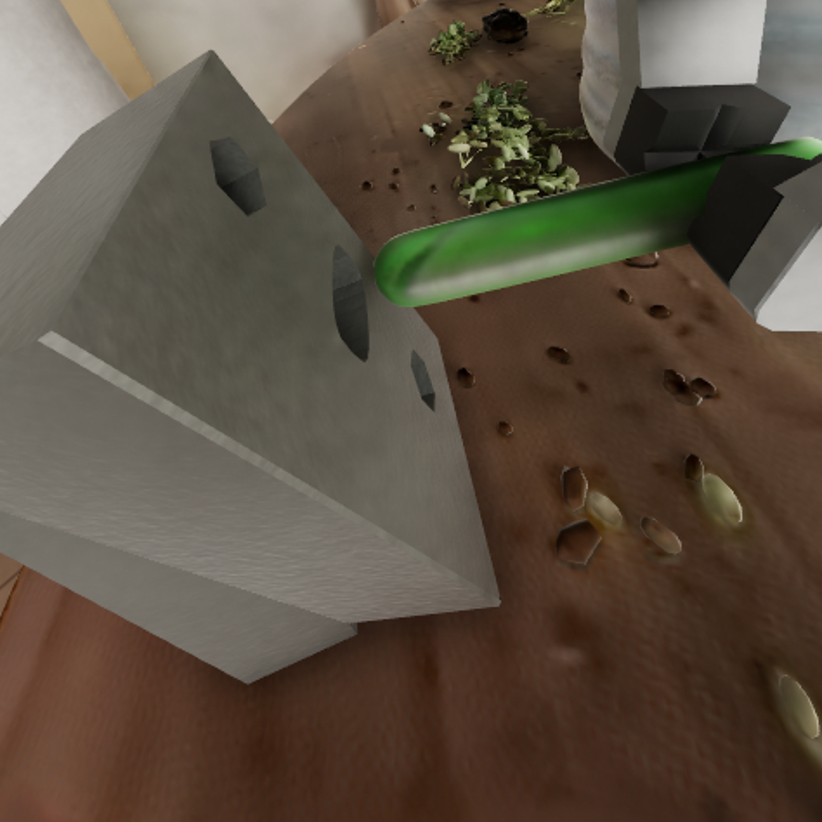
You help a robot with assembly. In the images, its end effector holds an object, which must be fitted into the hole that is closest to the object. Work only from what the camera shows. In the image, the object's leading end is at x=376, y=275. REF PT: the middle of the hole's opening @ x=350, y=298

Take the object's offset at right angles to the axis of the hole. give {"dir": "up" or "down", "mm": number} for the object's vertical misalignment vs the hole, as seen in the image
{"dir": "up", "mm": 2.2}
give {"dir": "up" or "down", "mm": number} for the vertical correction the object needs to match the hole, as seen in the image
{"dir": "down", "mm": 2.2}
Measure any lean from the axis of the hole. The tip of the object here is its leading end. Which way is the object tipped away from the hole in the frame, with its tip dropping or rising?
rising
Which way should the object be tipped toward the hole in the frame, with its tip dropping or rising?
dropping
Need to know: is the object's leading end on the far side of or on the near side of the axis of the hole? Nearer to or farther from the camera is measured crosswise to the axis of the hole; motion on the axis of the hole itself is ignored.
far side
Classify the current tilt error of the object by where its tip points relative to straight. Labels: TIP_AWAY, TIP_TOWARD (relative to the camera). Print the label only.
TIP_TOWARD
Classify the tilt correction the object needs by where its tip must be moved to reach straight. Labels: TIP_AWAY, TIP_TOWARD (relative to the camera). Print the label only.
TIP_AWAY
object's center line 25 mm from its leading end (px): x=508, y=245
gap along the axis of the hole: 3.2 mm
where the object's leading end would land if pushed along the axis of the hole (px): x=362, y=281
